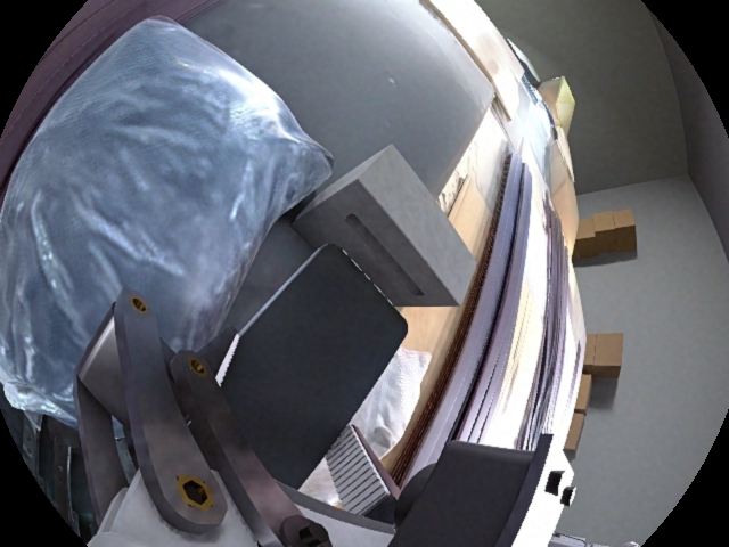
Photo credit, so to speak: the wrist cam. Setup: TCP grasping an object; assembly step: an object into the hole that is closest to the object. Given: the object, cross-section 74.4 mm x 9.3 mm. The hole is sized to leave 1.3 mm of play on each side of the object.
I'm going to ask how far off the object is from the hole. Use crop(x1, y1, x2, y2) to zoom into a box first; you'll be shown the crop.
crop(80, 127, 500, 547)
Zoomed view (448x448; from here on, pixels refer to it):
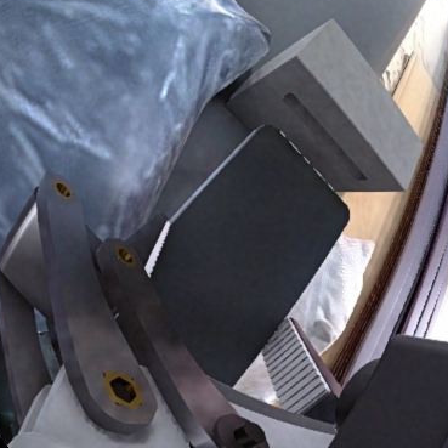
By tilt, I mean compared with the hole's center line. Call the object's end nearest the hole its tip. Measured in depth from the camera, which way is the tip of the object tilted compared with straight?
Away from the camera
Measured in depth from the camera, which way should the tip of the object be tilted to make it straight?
Toward the camera
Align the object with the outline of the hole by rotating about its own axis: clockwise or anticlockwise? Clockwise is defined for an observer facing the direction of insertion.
Clockwise
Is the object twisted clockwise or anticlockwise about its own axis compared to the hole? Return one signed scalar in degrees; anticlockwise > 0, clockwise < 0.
+6.5
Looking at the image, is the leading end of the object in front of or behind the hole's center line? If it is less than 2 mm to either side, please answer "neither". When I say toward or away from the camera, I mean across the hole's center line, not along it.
In front
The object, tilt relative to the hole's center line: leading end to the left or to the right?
Right
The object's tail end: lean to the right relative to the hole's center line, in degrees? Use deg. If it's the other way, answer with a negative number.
-4.6
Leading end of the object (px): (311, 169)
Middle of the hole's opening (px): (327, 141)
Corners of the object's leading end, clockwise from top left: (267, 127), (274, 122), (352, 208), (342, 209)
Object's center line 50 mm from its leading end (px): (256, 240)
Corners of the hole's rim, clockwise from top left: (280, 97), (291, 91), (368, 180), (355, 180)
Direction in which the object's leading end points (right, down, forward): [0.54, -0.67, 0.51]
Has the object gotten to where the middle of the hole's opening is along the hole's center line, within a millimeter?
No
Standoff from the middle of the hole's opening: 24 mm
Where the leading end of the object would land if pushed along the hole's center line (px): (330, 138)
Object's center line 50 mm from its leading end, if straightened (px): (262, 246)
